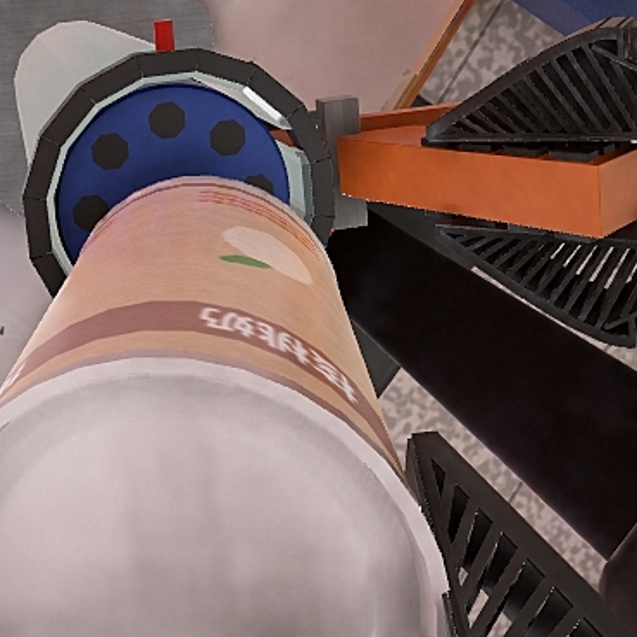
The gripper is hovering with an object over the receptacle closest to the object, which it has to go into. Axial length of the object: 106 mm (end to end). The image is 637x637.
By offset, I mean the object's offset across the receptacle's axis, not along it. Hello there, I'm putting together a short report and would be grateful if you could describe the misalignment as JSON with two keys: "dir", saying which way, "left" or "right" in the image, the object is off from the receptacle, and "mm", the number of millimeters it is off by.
{"dir": "right", "mm": 0.7}

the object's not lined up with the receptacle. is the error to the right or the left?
to the right

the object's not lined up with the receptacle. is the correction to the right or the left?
to the left

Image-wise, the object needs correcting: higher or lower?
Higher

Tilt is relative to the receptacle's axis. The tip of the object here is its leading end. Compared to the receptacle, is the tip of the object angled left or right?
Right.

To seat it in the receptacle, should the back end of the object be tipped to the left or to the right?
right
